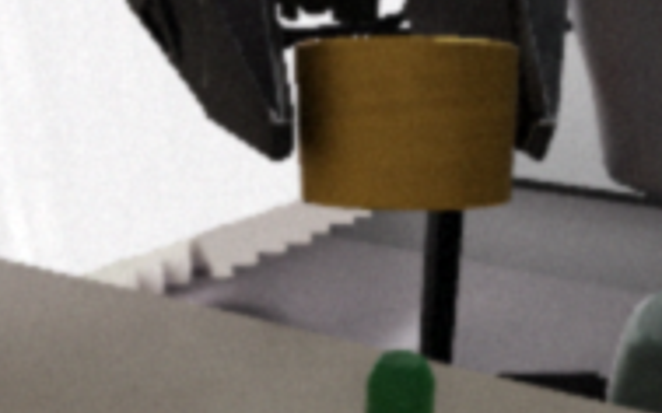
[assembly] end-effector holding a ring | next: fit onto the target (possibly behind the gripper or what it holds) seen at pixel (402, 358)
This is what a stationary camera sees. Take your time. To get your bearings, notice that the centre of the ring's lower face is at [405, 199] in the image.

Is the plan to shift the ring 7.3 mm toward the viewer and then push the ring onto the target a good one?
No. Tilt the ring's top 2° to the right and 7° toward the viewer, pivoting on its lower end. Then make that move, and guide it straight on.
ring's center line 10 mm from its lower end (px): [406, 112]
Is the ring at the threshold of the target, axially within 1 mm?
no
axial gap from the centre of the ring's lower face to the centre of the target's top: 18.2 mm
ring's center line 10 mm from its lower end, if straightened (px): [409, 113]
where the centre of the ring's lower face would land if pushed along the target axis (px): [399, 335]
